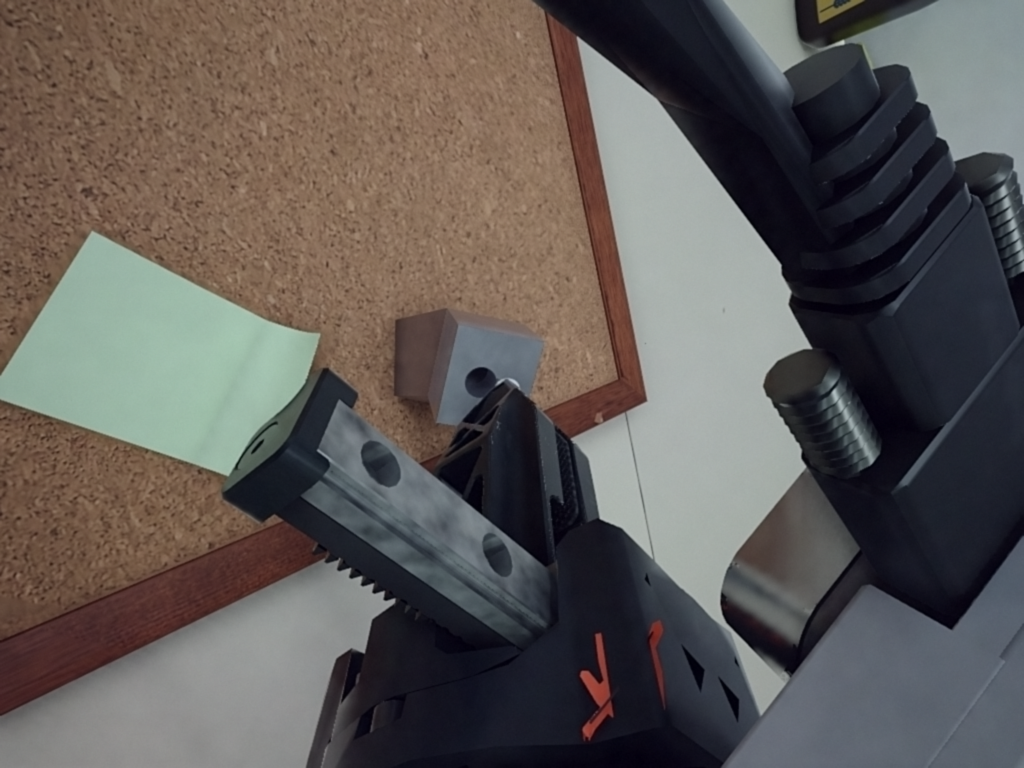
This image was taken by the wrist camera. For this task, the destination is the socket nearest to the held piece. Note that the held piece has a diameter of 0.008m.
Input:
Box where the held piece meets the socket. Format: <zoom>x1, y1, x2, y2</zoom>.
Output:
<zoom>440, 330, 540, 430</zoom>
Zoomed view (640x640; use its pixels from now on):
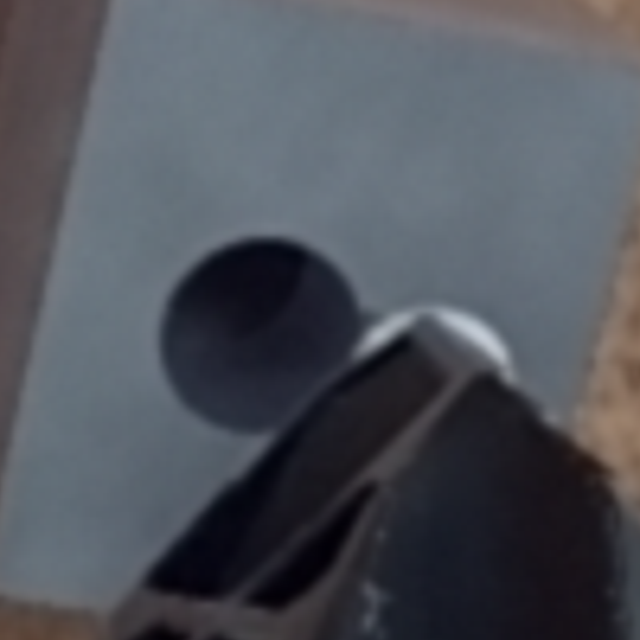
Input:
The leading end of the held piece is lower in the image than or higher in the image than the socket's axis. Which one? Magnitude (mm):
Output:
higher, 1 mm
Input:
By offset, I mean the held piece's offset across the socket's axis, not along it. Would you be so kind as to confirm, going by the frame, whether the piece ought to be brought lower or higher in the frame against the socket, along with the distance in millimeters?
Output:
Lower, 1 mm
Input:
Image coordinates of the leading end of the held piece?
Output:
(363, 307)
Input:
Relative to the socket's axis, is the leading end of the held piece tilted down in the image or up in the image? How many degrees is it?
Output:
up, 2 degrees
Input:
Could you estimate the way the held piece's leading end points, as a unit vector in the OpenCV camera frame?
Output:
[-0.27, -0.34, 0.90]
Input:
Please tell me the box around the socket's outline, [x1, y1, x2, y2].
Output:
[158, 237, 362, 433]
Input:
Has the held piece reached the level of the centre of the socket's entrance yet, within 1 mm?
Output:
yes
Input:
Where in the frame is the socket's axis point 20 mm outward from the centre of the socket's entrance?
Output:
(342, 475)
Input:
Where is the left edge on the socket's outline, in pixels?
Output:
(157, 343)
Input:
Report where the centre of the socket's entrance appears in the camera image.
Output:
(261, 336)
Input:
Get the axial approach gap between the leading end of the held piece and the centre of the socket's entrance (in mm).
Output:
0 mm
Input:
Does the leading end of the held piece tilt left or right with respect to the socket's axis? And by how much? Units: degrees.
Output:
left, 2 degrees
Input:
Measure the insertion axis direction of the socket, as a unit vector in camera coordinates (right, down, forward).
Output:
[-0.23, -0.30, 0.93]
